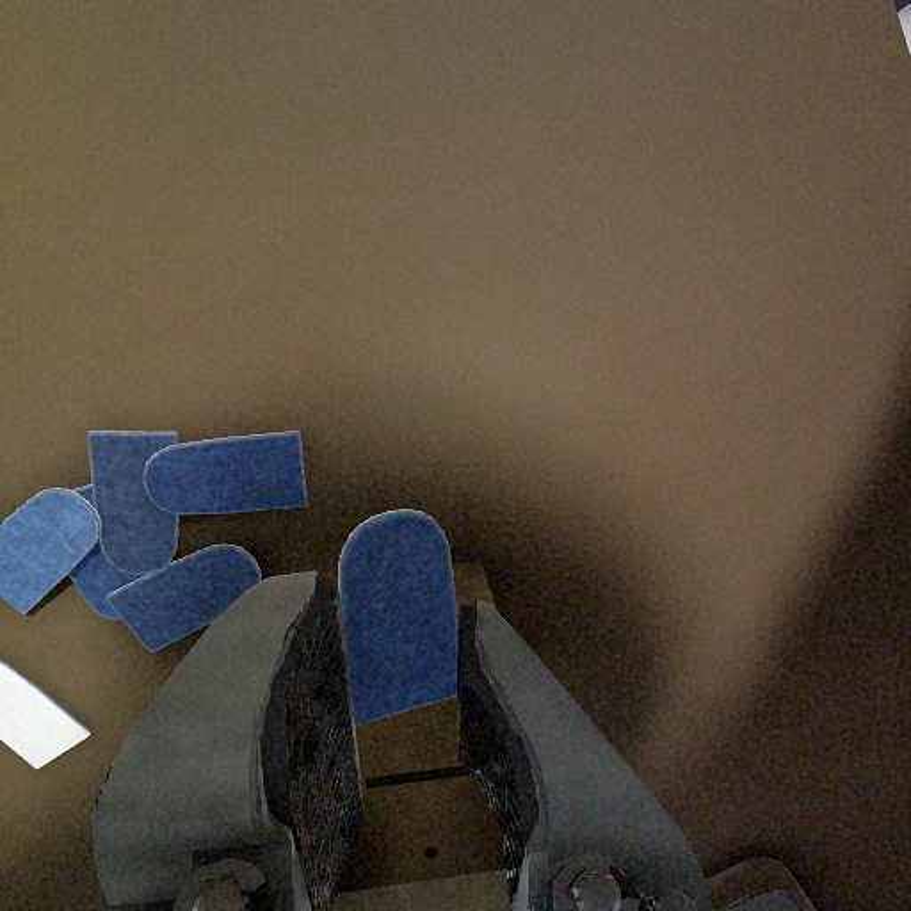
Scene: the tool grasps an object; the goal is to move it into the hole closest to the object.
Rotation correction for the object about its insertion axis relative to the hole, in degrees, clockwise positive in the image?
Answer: +14
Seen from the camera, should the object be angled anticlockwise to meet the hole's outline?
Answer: No
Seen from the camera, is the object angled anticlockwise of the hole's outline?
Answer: Yes
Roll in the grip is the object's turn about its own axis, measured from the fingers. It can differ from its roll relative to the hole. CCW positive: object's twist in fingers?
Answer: +16°
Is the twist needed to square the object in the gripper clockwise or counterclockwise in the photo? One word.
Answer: clockwise
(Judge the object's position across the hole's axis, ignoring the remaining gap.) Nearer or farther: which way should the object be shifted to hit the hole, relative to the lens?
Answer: Farther
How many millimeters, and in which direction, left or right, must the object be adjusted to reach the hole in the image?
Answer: 2 mm, right
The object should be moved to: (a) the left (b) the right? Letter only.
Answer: b
